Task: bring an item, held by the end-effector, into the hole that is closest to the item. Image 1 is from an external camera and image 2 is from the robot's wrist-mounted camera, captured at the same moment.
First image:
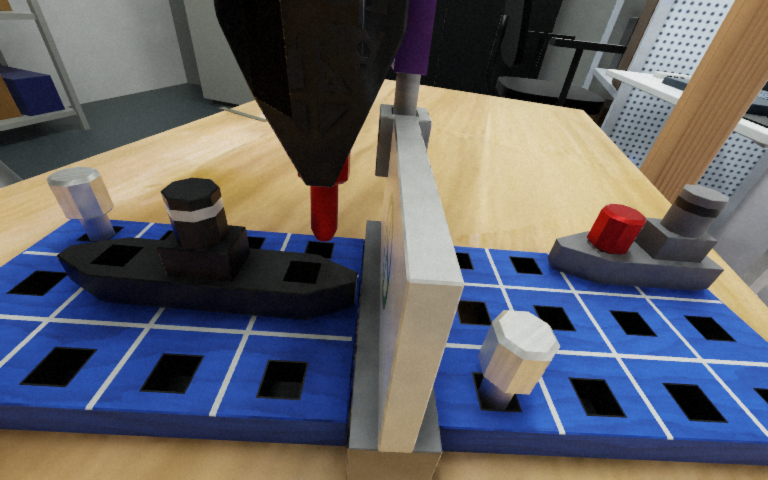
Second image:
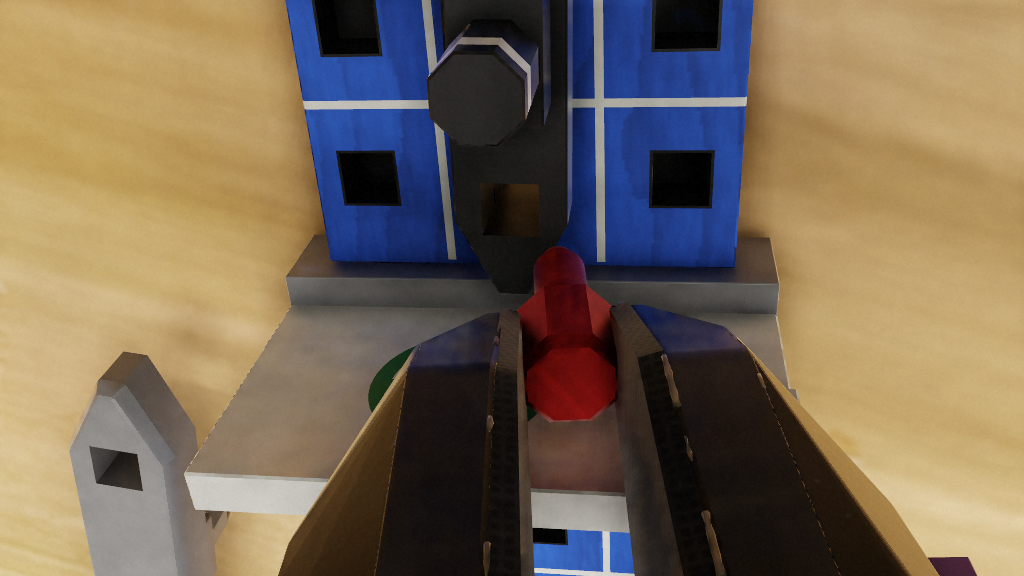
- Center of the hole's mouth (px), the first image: (302, 271)
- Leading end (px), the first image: (324, 238)
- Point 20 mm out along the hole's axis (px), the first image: (298, 198)
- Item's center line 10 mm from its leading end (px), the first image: (324, 200)
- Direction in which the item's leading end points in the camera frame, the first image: [-0.08, 0.89, 0.45]
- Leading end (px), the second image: (557, 259)
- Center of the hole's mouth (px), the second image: (510, 210)
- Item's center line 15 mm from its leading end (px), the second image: (564, 322)
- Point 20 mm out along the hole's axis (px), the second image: (485, 288)
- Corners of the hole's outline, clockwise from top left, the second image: (479, 182), (538, 184), (539, 237), (482, 235)
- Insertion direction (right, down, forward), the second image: [0.14, -0.51, 0.85]
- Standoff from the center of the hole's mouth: 5.6 mm
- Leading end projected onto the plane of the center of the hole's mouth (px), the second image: (561, 239)
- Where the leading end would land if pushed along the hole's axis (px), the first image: (324, 256)
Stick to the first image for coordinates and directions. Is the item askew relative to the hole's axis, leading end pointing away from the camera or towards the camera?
Towards
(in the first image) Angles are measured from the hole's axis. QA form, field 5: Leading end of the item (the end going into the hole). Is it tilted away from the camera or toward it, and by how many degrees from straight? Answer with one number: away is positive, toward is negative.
-8°
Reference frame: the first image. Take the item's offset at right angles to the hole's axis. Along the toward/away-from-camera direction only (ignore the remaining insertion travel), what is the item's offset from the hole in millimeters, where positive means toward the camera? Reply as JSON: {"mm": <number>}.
{"mm": -5.7}
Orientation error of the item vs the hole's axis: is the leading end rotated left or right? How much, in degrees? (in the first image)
1° left
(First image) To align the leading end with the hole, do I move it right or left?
Left
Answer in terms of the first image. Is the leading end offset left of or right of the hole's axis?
Right
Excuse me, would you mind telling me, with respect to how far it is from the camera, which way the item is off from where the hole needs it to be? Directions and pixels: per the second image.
Too far from the camera
